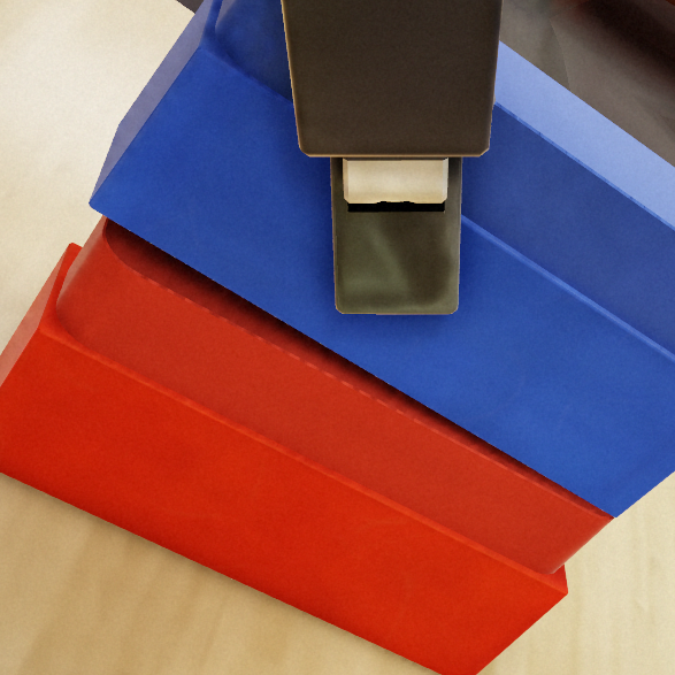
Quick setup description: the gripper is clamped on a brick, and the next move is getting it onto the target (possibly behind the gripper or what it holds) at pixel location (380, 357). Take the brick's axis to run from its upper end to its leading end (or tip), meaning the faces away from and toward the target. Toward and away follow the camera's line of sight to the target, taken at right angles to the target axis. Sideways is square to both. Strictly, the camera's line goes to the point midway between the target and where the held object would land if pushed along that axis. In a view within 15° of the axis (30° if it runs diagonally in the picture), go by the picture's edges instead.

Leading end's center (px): (375, 327)
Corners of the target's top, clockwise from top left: (121, 172), (607, 441), (626, 532), (94, 251)
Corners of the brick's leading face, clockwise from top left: (119, 122), (600, 421), (617, 520), (86, 206)
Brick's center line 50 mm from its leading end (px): (539, 153)
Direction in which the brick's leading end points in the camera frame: [-0.58, 0.63, 0.52]
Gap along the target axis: 0.4 cm
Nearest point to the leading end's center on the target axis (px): (391, 345)
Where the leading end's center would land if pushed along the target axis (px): (365, 339)
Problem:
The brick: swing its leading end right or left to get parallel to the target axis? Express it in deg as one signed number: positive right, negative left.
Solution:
3
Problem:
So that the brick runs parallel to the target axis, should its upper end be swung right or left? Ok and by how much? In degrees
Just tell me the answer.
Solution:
Left, 3 degrees
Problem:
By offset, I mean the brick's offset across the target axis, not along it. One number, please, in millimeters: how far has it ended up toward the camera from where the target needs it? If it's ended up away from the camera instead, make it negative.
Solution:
-2 mm
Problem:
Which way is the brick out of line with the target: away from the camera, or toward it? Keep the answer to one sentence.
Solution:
It is out of line away from the camera.
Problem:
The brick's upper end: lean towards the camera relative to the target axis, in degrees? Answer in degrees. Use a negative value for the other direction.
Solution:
0
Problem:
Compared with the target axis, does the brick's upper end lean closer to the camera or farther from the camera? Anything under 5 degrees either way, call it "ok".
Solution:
ok
